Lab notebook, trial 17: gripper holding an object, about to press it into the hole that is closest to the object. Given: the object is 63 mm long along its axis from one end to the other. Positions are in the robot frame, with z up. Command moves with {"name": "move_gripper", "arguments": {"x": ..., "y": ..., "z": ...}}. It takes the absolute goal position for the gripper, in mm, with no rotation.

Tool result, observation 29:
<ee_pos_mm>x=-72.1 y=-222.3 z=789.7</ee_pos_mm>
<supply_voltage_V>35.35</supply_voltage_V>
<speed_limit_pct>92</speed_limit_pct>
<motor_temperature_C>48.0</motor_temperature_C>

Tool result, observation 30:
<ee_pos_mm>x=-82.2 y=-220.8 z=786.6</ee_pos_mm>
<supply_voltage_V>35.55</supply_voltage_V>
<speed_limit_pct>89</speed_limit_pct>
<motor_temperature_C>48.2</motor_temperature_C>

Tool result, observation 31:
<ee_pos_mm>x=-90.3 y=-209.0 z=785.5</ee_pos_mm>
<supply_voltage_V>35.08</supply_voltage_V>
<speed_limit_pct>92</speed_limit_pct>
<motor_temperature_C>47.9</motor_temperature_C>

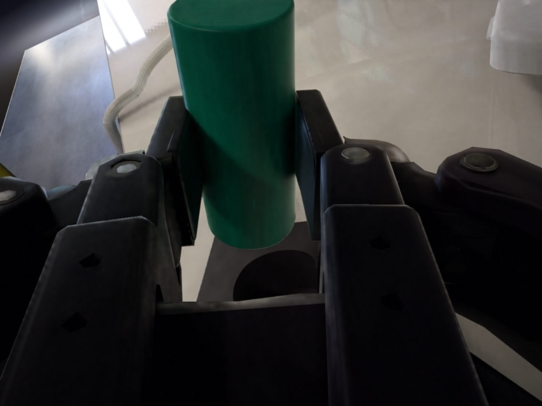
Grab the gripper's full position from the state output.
x=-90.3 y=-209.0 z=785.5
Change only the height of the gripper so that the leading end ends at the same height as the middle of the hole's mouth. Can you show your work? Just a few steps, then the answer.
Now at x=-90.3 y=-209.0 z=785.5
Move by x=0.0 y=0.0 z=-33.4
x: -90.3 + 0.0 = -90.3
y: -209.0 + 0.0 = -209.0
z: 785.5 - 33.4 = 752.1
Answer: {"name": "move_gripper", "arguments": {"x": -90.3, "y": -209.0, "z": 752.1}}
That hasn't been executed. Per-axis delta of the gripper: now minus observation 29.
x=-18.2 y=13.3 z=-4.2
